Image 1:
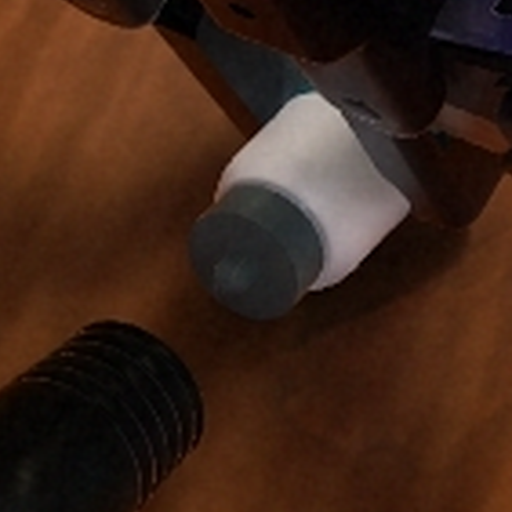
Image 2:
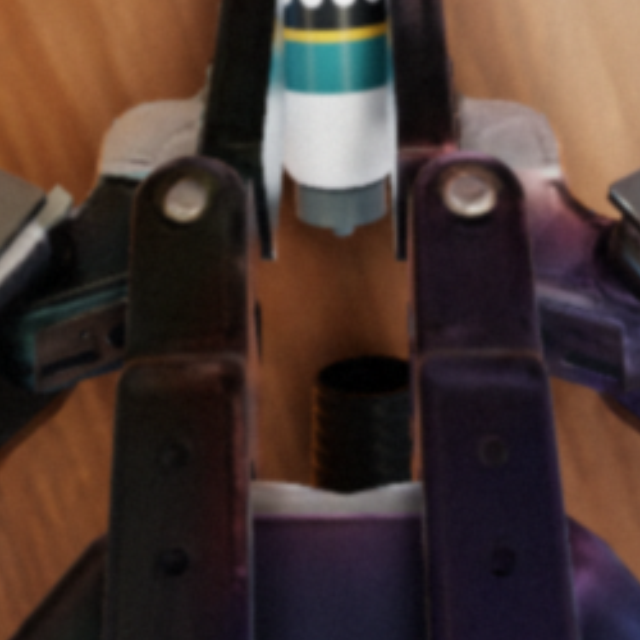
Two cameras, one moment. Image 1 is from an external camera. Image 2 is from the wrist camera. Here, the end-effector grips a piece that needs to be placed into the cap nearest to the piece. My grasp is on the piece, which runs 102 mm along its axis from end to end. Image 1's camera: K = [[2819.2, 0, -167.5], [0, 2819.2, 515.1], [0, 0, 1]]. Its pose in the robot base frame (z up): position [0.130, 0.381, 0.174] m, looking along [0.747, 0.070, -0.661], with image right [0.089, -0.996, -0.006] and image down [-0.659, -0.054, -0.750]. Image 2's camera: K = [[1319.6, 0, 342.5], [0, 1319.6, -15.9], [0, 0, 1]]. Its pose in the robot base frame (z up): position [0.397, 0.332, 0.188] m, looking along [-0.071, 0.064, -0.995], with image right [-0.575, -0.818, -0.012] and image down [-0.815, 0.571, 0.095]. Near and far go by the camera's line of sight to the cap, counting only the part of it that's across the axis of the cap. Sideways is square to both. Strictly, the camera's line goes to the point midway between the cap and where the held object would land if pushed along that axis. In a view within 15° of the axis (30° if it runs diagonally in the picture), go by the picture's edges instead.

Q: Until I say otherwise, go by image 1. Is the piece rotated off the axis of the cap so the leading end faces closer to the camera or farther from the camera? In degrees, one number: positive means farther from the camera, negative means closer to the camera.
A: +5
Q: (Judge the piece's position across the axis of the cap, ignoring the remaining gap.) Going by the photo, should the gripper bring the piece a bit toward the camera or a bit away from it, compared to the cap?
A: A bit toward the camera, 2 mm.
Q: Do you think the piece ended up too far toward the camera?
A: No
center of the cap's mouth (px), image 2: (367,375)
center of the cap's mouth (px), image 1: (134,392)
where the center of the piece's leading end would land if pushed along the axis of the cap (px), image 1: (111,388)
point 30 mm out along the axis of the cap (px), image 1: (296,242)
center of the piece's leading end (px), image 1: (222,287)
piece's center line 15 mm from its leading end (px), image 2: (338,133)
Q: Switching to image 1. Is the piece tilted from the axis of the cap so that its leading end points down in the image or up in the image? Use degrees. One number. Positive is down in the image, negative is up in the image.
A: +3
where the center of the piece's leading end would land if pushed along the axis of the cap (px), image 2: (350,373)
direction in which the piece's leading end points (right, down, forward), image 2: [0.05, 0.98, 0.19]
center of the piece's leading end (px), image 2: (343,236)
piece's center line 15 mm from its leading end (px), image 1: (301,205)
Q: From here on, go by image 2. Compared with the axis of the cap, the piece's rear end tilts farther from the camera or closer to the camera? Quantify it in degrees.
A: 6° closer
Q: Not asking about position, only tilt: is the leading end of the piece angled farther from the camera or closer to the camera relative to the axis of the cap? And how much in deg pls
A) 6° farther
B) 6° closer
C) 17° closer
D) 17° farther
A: A
